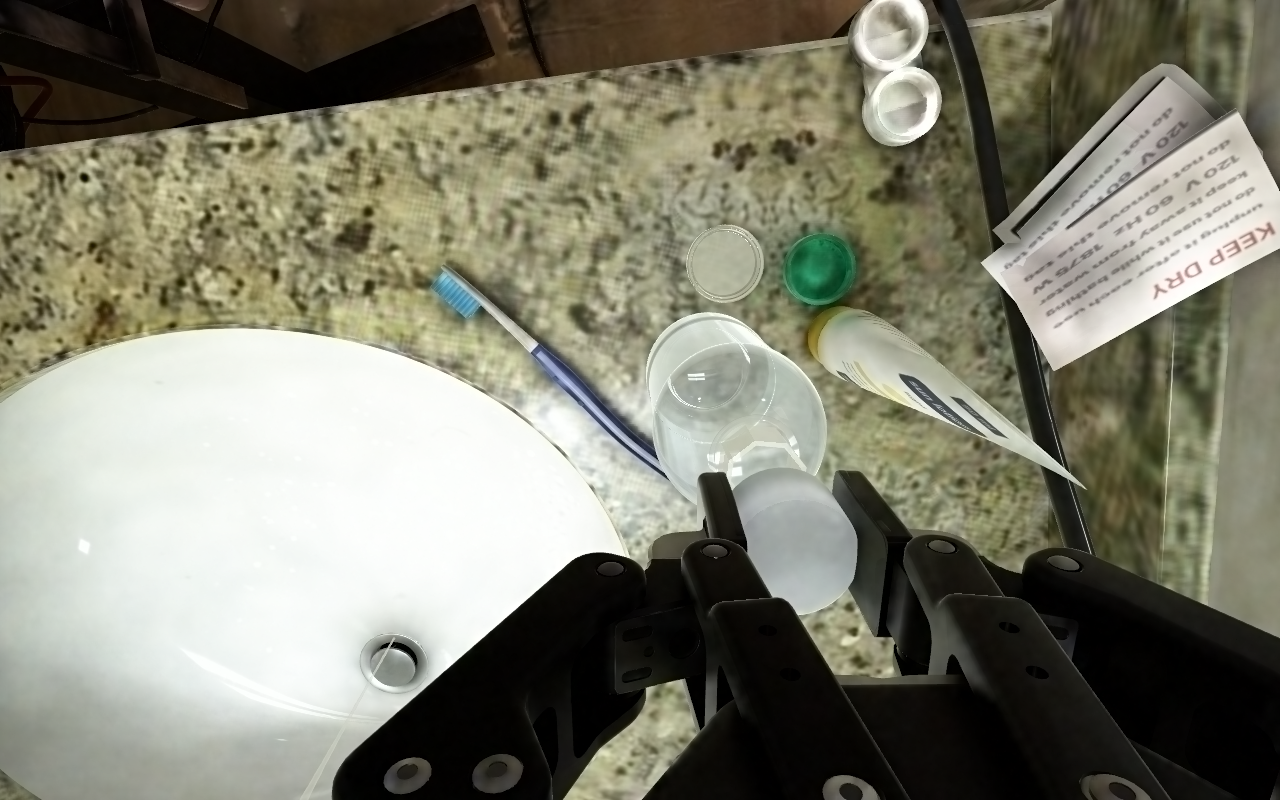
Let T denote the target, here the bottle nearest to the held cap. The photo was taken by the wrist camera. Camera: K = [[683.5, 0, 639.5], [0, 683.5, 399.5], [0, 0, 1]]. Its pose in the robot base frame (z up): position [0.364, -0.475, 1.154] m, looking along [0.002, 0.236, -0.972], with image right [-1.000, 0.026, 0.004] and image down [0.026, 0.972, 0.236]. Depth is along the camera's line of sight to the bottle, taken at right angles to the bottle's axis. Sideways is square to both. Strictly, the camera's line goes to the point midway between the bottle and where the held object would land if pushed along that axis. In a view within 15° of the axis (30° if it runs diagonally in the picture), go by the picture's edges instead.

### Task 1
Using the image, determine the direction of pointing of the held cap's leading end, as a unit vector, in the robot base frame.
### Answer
[0.00, -0.02, -1.00]
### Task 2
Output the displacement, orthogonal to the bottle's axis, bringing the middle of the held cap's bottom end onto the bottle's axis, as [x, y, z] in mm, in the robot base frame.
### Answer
[-1.9, -0.7, 0.0]
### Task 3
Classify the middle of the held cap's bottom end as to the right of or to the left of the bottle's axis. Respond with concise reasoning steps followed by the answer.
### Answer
Leading end at (778, 523), bottle at (765, 479)
Gap along the axis ≈ 28.1 mm
Pushed straight on, it lands at (758, 482)
Its miss has a component of 7.4 px to the left
Scale that way ≈ 3.57 px/mm
Offset = 7.4 / 3.57 = 2.1 mm
So: Left
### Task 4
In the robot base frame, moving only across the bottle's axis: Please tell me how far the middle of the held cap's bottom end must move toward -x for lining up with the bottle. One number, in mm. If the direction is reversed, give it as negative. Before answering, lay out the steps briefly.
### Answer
Move to the right ≈ 2.1 mm, along [-0.90, -0.44, 0.00]
Move further from the camera ≈ 0.2 mm, along [-0.44, 0.90, 0.00]
x: 2.1 × -0.9 + 0.2 × -0.44 = -2.0 mm
So: 2.0
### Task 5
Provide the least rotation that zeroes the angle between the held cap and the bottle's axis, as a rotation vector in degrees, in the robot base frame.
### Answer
[1, 0, 0]
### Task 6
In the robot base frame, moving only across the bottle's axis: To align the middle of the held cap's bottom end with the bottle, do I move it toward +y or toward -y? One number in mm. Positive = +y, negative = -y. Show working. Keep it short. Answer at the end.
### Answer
Move to the right ≈ 2.1 mm, along [-0.90, -0.44, 0.00]
Move further from the camera ≈ 0.2 mm, along [-0.44, 0.90, 0.00]
y: 2.1 × -0.44 + 0.2 × 0.9 = -0.7 mm
So: -0.7
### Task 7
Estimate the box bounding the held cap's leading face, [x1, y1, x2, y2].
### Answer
[719, 467, 838, 576]
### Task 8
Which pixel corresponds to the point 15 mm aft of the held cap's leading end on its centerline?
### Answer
(792, 552)
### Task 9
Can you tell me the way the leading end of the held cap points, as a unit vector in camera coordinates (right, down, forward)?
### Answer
[-0.01, -0.26, 0.97]
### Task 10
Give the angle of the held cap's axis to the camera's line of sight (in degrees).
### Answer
27°
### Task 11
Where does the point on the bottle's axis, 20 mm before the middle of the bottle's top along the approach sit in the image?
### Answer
(780, 507)
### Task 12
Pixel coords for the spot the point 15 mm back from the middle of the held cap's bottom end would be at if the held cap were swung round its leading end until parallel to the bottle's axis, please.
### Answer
(792, 551)
